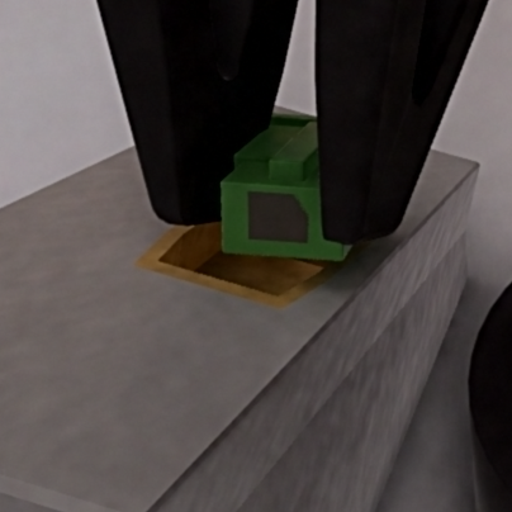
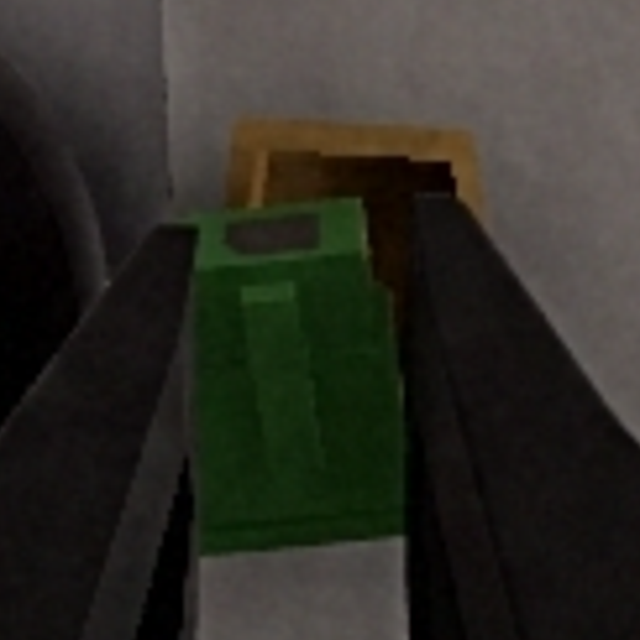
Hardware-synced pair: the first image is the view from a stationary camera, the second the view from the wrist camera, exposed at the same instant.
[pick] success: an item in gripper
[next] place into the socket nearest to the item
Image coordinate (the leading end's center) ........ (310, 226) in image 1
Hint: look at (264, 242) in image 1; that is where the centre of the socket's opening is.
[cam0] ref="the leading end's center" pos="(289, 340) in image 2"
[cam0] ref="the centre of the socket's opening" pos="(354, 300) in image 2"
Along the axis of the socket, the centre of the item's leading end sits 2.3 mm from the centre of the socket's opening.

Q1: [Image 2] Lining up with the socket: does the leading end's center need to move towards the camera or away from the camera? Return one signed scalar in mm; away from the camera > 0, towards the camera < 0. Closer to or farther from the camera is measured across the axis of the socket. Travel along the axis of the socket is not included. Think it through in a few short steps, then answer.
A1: Image 2: leading end at (289, 340), socket at (354, 300)
Image 1: leading end at (310, 226), socket at (264, 242)
Let g be the gap along the axis, d the offset away from image 2's camera, and s the offset to the right in image 2
s ≈ -3.2 mm
In image 2 it looks 3.8 mm out along the axis: 0.53 g + 0.85 d + 0.02 s = 3.8
In image 1 it looks 2.4 mm out along the axis: 0.92 g + 0.32 d + 0.24 s = 2.4
Solving: g = 2.4 mm, d = 3.1 mm
=> -3.1

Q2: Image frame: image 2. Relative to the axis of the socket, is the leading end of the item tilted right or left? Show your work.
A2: Leading end at (289, 340)
10 mm back along its center line: (286, 422)
If it were straight, that would be at (258, 424)
The difference has a component of 26.6 px right
At about 16.31 px/mm, that's 26.6 / 16.31 = 1.6 mm
Its tail end leans asin(1.6 / 10) = 9° that way, so its leading end points left
=> Left

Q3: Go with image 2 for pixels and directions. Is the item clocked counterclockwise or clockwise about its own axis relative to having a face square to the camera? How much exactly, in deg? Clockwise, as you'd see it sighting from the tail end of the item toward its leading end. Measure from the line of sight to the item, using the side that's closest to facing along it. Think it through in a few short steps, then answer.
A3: Across its leading end, its midline runs from (184, 350) to (394, 328)
Square to the camera, that would run from (183, 336) to (395, 342)
So it's rolled about 9° counterclockwise
=> Counterclockwise, 9°

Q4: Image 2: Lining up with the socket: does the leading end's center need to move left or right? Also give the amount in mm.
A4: Right, 3.2 mm

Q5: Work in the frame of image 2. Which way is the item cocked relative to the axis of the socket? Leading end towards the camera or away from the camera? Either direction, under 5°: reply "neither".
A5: neither

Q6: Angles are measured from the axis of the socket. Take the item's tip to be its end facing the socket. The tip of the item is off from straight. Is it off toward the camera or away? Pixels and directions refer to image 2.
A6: away

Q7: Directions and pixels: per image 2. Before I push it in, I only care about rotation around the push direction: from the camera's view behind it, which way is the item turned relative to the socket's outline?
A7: Counterclockwise

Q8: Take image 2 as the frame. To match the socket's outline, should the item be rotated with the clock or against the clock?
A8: with

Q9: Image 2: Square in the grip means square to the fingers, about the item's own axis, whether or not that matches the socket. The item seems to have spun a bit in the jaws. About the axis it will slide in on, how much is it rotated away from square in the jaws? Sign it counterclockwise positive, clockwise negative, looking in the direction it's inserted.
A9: 8°
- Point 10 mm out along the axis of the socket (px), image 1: (279, 154)
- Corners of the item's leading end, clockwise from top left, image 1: (274, 191), (395, 200), (352, 267), (211, 257)
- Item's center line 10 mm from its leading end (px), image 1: (310, 136)
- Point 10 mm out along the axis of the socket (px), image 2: (328, 381)
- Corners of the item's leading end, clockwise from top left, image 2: (158, 213), (376, 189), (411, 455), (209, 476)
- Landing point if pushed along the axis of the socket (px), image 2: (295, 322)
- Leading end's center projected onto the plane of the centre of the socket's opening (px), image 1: (306, 246)

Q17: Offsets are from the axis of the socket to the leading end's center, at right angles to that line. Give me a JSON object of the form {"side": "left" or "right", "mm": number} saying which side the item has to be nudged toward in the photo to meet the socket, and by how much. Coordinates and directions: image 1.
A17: {"side": "left", "mm": 4.4}

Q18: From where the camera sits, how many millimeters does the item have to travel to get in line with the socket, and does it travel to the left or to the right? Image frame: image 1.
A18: 4.4 mm, to the left

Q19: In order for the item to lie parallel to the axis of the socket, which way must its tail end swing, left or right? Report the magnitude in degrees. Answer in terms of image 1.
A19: Right, 10°
